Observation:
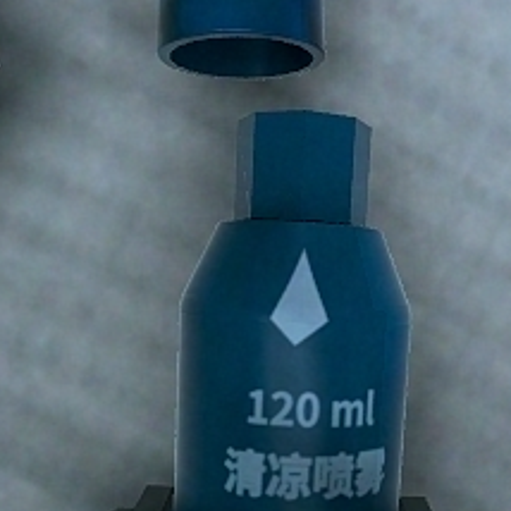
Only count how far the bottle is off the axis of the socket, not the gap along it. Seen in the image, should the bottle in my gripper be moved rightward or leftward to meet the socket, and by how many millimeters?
Leftward, 11 mm
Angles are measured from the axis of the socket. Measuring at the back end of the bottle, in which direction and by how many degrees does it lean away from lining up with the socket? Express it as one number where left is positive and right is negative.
+3°
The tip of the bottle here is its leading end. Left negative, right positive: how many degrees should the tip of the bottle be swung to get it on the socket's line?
-3°
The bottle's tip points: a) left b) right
b
